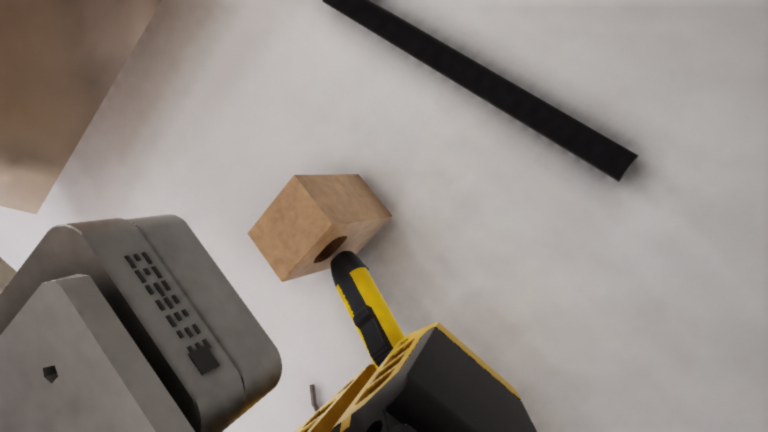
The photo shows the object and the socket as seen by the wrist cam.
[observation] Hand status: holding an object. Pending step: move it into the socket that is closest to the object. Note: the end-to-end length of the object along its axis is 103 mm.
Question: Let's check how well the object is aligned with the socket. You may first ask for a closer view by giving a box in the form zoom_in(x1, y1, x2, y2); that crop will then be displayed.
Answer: zoom_in(280, 220, 440, 380)
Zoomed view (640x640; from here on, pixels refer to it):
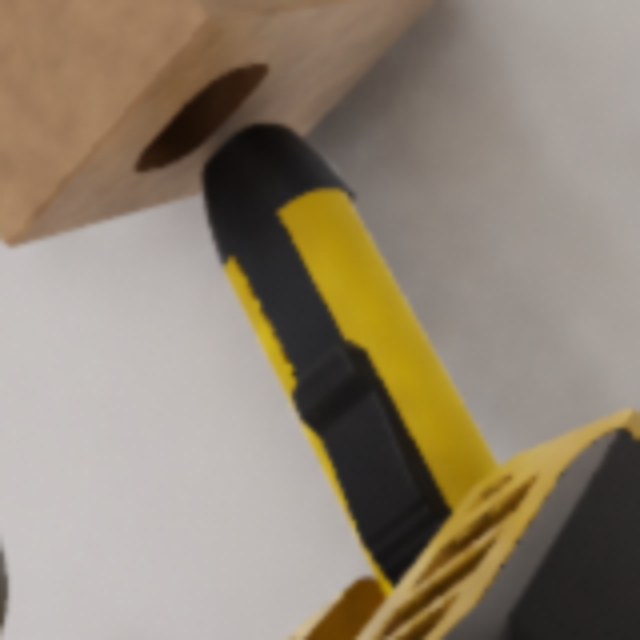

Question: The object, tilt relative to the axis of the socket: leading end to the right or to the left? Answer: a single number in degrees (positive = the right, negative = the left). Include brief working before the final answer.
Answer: Leading end at (244,148)
30 mm back along its center line: (381,407)
If it were straight, that would be at (428,390)
The difference has a component of 47.0 px to the left
At about 10.75 px/mm, that's 47.0 / 10.75 = 4.4 mm
Its rear end leans asin(4.4 / 30) = 8° that way, so its leading end points to the right
So: +8

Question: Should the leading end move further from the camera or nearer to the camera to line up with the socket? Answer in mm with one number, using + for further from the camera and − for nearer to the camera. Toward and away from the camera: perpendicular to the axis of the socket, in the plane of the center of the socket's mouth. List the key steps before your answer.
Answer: Leading end at (244,148), socket at (201,118)
Gap along the axis ≈ 2.2 mm
Pushed straight in, it lands at (231,131)
Its miss has a component of 28.5 px further from the camera
Scale that way ≈ 2.9 px/mm
Offset = 28.5 / 2.9 = 9.8 mm
So: -9.8

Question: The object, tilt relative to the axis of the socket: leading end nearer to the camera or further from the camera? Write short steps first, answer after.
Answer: If it were straight, the object would be seen about 75° from end-on
It's seen about 65° from end-on
Its rear end leans 75 - 65 = 10° nearer to the camera, so its leading end points further from the camera
So: Further
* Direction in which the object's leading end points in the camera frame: [-0.46, -0.76, 0.46]
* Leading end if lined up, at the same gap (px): (214,135)
